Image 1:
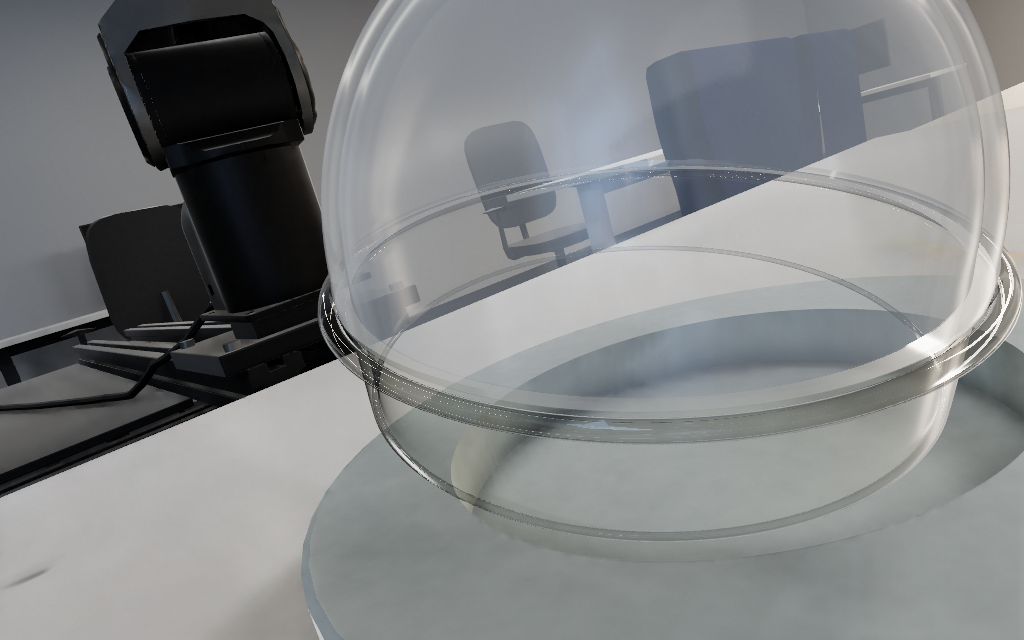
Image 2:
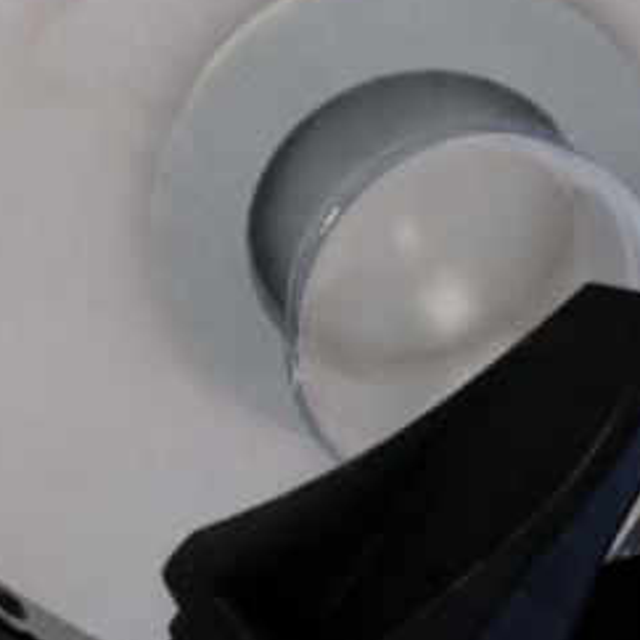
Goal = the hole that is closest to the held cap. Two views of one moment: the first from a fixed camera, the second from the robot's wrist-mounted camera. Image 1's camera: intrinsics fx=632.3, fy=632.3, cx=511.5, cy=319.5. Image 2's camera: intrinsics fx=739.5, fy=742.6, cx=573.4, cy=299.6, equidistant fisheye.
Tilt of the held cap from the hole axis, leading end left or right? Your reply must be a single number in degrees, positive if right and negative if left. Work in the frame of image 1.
-11

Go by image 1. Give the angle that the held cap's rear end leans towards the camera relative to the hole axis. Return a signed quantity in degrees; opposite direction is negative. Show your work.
If it were straight, the held cap would be seen about 73° from end-on
It's seen about 61° from end-on
Its rear end leans 73 - 61 = 12° closer to the camera, so its leading end points farther from the camera
So: 12

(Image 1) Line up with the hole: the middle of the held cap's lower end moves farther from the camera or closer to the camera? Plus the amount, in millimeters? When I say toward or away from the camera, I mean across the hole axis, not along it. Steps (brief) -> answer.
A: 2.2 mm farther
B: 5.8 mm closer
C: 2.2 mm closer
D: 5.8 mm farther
Image 1: leading end at [634, 343], hole at [704, 394]
Image 2: leading end at [453, 301], hole at [423, 244]
Let g be the gap along the axis, d the offset away from image 1's camera, and s the offset to the right in image 1
s ≈ -8.6 mm
In image 1 it looks 9.5 mm out along the axis: 0.93 g + 0.38 d + 0.02 s = 9.5
In image 2 it looks 2.0 mm across the axis (right is positive): -0.92 d + 0.39 s = 2.0
Solving: g = 12.8 mm, d = -5.8 mm
So: D

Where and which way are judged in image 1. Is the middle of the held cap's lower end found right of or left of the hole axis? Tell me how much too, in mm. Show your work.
Leading end at [634, 343], hole at [704, 394]
Gap along the axis ≈ 12.7 mm
Pushed straight in, it lands at [653, 419]
Its miss has a component of 55.5 px left
Scale that way ≈ 6.43 px/mm
Offset = 55.5 / 6.43 = 8.6 mm
So: left, 8.6 mm
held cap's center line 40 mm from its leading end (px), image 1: [628, 62]
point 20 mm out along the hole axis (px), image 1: [678, 277]
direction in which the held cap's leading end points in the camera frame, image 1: [0.11, 0.89, 0.44]
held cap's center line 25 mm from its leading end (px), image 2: [503, 340]
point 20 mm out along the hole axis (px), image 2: [438, 285]
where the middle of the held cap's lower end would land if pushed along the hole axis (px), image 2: [443, 275]
